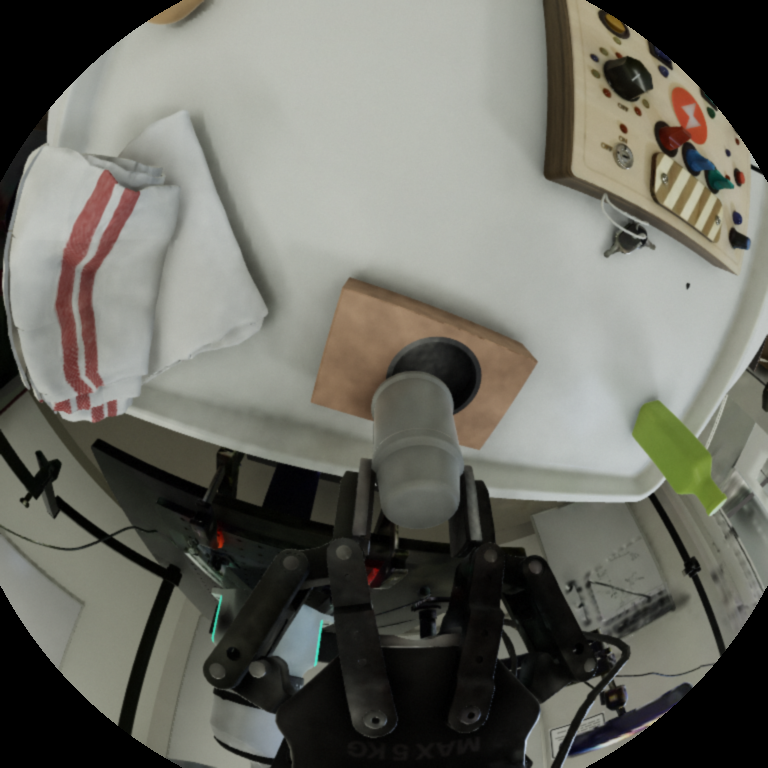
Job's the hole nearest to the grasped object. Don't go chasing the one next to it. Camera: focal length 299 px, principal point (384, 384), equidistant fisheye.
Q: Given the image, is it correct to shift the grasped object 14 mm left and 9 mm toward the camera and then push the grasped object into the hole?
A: No. That move goes the wrong way. Tilt the grasped object's tail end 3.7° away from the camera, pivoting on its leading end. Move the grasped object 14 mm right and 9 mm toward the camera. Then guide it straight in.
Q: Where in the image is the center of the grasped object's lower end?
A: (412, 407)
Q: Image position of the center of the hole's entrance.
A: (434, 381)
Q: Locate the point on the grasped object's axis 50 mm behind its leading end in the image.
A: (418, 470)
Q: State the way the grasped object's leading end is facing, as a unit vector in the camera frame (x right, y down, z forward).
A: [0.03, -0.47, 0.88]
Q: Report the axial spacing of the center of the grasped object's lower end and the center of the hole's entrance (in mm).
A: 9 mm
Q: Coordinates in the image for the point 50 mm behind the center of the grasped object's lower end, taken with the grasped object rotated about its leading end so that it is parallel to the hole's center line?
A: (418, 475)
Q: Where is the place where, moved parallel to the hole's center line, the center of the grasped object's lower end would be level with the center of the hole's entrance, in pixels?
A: (411, 397)
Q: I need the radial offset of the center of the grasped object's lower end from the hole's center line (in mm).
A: 17 mm
